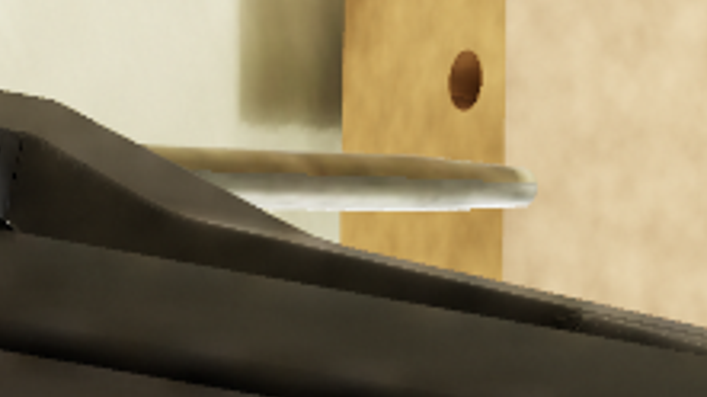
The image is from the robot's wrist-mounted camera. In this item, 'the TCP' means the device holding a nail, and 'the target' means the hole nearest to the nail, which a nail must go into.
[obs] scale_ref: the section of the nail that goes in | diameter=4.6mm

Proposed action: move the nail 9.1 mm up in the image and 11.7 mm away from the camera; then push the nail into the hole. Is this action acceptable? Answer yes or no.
No. Swing the nail's rear end 10° away from the camera, pivoting on its leading end. Then make that move, and slide it straight in.
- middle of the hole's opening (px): (465, 80)
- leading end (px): (524, 186)
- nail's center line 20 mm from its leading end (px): (333, 181)
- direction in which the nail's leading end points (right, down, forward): [0.90, 0.04, 0.42]
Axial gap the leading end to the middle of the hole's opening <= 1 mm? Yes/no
yes
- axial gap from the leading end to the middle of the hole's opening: 0.7 mm
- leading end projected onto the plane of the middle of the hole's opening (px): (531, 187)
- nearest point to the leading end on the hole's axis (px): (458, 79)
